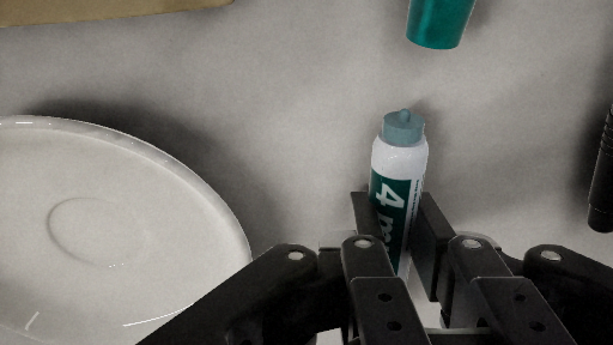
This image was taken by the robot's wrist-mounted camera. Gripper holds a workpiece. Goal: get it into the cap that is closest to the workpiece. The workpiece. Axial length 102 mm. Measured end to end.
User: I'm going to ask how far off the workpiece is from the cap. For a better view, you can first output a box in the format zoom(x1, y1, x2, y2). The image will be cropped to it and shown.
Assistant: zoom(330, 0, 580, 250)
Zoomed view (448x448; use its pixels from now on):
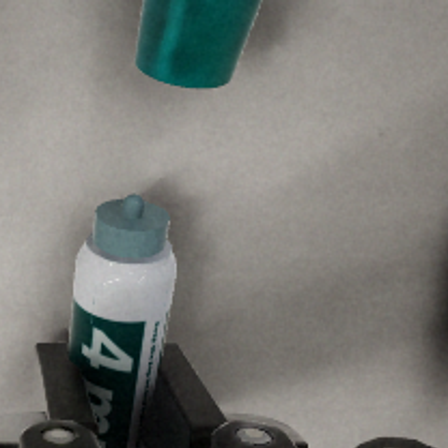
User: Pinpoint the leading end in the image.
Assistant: (134, 194)
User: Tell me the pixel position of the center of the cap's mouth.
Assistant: (182, 69)
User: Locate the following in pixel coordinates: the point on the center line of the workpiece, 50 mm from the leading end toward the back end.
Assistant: (105, 424)
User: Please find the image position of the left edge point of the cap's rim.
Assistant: (138, 60)
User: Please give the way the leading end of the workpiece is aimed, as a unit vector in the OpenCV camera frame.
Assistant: [0.01, -0.85, -0.53]
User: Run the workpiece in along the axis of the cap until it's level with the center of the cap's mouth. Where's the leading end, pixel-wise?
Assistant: (166, 65)
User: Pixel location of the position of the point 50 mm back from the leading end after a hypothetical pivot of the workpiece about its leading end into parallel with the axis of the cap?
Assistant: (82, 405)
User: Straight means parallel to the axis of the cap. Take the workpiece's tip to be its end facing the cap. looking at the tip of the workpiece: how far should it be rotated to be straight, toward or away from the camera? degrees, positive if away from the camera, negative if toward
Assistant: -5°
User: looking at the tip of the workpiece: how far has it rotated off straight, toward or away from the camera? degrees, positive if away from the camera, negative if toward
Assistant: +5°
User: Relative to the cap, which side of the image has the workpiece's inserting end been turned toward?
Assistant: Left
